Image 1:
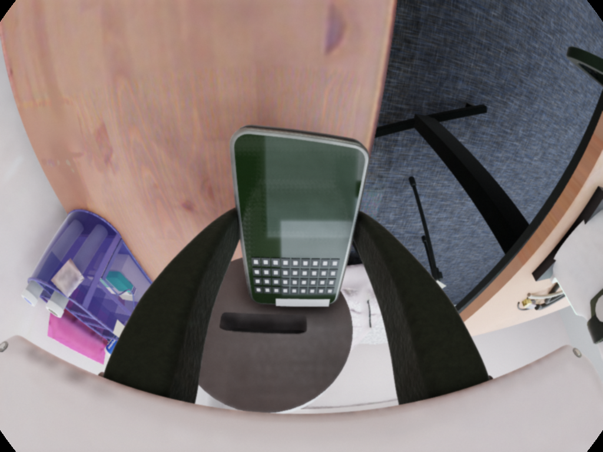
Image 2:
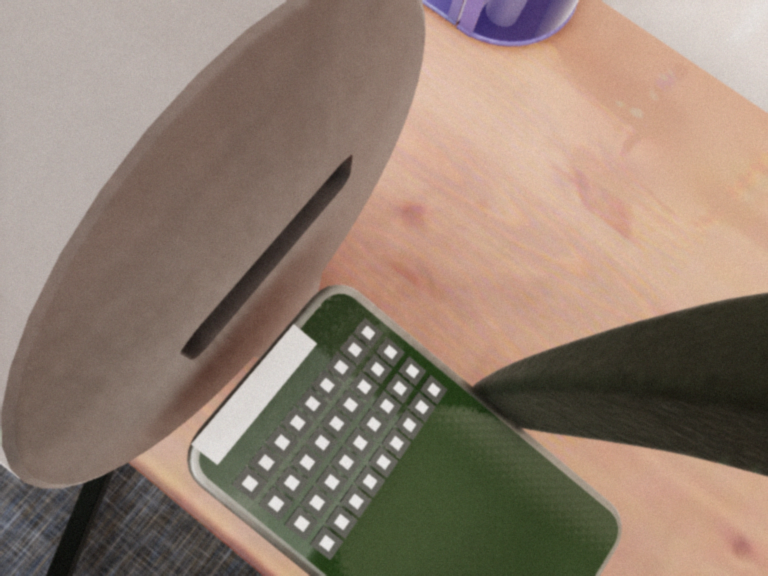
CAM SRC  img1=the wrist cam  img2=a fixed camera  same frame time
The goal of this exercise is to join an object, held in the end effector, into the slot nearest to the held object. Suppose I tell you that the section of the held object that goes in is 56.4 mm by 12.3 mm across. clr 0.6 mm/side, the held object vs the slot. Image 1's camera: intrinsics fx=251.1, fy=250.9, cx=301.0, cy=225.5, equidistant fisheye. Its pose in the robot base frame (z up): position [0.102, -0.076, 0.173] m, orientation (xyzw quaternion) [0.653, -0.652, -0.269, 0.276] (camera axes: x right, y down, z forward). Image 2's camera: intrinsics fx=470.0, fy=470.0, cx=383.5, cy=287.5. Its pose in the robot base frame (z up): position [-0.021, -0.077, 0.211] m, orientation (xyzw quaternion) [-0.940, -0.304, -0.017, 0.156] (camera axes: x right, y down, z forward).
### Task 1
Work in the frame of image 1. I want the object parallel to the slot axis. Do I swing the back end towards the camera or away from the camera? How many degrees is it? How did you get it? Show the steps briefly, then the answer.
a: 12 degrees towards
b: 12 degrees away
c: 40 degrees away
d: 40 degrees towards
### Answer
Leading end at (294, 300)
50 mm back along its center line: (295, 236)
If it were straight, that would be at (292, 252)
The difference has a component of 16.7 px away from the camera
At about 1.54 px/mm, that's 16.7 / 1.54 = 10.8 mm
Its back end leans asin(10.8 / 50) = 12° that way, so its leading end points towards the camera
So: a

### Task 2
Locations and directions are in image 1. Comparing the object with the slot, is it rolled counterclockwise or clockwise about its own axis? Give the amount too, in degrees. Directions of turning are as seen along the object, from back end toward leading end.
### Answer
counterclockwise, 1 degree

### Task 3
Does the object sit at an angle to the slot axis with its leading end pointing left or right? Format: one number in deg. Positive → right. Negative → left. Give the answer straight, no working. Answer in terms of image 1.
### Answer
-4

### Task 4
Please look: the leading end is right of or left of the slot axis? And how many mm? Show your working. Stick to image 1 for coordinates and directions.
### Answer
Leading end at (294, 300), slot at (262, 323)
Gap along the axis ≈ 9.3 mm
Pushed straight in, it lands at (294, 306)
Its miss has a component of 34.6 px right
Scale that way ≈ 1.51 px/mm
Offset = 34.6 / 1.51 = 22.9 mm
So: right, 22.9 mm

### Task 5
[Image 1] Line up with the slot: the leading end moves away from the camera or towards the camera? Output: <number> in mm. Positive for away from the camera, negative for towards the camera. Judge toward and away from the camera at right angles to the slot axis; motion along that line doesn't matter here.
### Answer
-8.2

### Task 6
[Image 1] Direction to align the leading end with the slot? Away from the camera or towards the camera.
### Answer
towards
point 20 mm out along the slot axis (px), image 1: (258, 310)
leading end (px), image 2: (255, 361)
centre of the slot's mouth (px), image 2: (275, 253)
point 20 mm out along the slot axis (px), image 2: (348, 305)
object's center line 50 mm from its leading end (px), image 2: (414, 485)
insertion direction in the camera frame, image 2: [-0.81, -0.58, 0.06]
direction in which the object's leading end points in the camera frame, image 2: [-0.75, -0.64, -0.15]
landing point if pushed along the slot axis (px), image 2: (224, 338)
